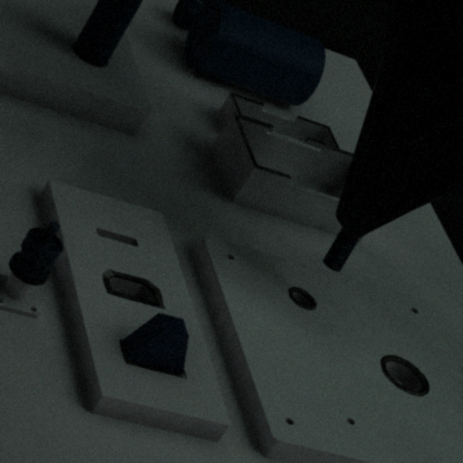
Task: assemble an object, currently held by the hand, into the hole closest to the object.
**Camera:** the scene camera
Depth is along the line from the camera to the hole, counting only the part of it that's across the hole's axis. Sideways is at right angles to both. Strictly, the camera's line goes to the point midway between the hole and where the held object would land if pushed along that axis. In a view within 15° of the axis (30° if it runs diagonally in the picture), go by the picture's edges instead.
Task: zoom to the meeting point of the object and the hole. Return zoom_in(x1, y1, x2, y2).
zoom_in(270, 220, 410, 360)
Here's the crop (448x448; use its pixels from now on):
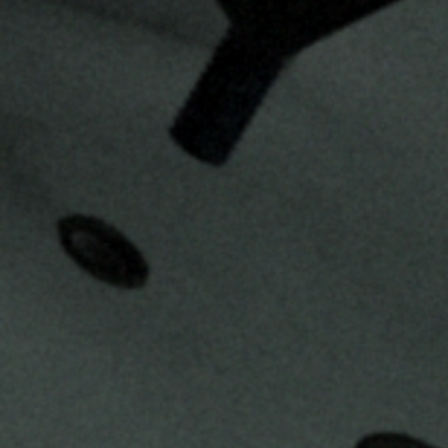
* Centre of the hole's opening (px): [102, 250]
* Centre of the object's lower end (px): [195, 147]
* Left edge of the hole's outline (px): [72, 229]
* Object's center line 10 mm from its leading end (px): [237, 79]
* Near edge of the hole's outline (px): [92, 264]
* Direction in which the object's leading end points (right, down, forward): [-0.47, 0.83, 0.31]
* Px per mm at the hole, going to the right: 8.3
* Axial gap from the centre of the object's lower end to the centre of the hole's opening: 20.1 mm
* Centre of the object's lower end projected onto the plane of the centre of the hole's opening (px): [110, 269]
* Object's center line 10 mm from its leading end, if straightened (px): [239, 86]
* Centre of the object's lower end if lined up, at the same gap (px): [187, 129]

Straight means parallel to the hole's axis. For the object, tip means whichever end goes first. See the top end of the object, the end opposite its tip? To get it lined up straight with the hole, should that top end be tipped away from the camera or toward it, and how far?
Toward the camera, 9.4 degrees.

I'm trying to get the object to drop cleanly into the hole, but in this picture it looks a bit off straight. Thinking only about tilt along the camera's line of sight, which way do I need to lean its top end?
Toward the camera

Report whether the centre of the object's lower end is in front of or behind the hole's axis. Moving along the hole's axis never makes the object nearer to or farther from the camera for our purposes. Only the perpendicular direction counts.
In front

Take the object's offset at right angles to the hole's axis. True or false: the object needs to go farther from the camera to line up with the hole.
True

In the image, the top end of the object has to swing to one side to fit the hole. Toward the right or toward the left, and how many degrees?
Toward the right, 4.0°
